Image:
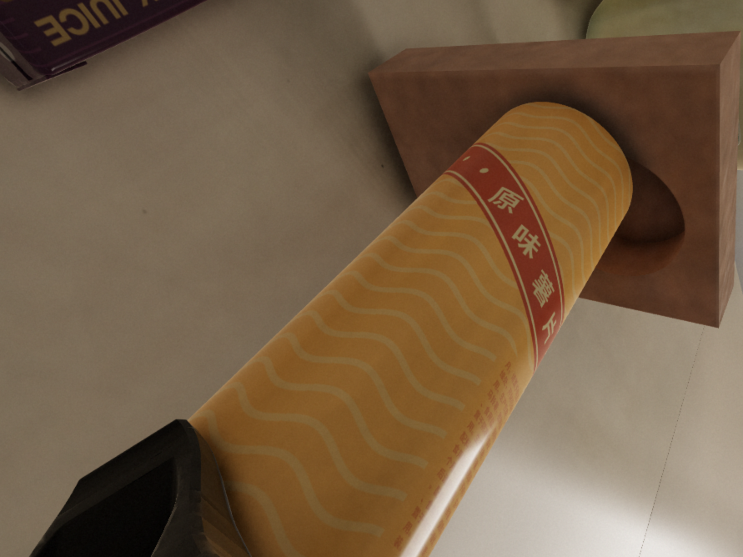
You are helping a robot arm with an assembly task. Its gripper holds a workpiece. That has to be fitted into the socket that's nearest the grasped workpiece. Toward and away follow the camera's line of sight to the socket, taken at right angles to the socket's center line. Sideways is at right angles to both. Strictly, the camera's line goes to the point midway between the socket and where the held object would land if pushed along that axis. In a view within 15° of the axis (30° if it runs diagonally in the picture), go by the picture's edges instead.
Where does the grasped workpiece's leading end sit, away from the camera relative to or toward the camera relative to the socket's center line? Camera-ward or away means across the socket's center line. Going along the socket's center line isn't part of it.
Toward
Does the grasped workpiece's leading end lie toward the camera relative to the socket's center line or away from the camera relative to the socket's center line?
Toward
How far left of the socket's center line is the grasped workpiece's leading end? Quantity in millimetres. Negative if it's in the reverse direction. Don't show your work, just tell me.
29
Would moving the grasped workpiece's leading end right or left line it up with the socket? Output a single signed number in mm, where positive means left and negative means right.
-29
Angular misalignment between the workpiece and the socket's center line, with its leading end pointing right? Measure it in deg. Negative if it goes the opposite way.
-1
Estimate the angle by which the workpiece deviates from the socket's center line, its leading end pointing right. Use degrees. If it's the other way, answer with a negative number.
-1
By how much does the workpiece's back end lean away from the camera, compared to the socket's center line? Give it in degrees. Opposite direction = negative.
-1
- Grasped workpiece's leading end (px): (556, 175)
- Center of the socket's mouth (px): (608, 217)
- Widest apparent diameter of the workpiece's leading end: 158 px
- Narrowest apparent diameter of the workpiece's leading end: 120 px
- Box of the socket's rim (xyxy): [540, 150, 684, 275]
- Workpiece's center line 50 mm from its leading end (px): (499, 248)
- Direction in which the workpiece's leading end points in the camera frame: [0.46, -0.62, 0.64]
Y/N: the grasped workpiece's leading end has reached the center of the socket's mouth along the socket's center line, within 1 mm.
No
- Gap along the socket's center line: 8 mm
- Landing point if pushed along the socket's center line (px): (564, 165)
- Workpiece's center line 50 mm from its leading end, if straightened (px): (496, 248)
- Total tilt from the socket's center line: 2°
